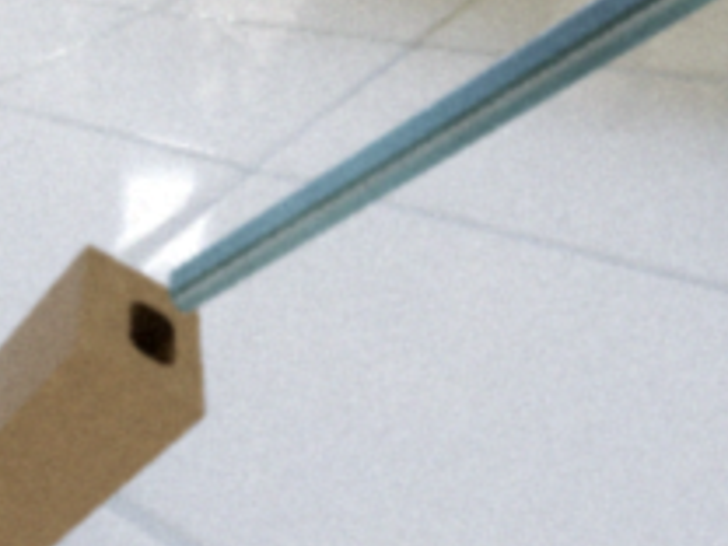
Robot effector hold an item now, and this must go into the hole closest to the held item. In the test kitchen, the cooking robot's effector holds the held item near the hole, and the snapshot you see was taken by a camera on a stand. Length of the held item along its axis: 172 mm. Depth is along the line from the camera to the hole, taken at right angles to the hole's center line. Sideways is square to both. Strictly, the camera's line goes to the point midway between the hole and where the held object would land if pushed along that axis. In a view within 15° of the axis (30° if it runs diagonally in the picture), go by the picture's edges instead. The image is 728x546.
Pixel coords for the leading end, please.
[179, 291]

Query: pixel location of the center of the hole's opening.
[152, 332]

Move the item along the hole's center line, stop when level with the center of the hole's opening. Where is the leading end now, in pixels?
[133, 337]

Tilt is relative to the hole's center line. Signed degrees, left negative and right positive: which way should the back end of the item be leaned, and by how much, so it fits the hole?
-11.7°

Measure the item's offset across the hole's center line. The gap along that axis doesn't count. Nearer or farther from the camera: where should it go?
farther

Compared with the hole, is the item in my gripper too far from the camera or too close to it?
It's too close to the camera.
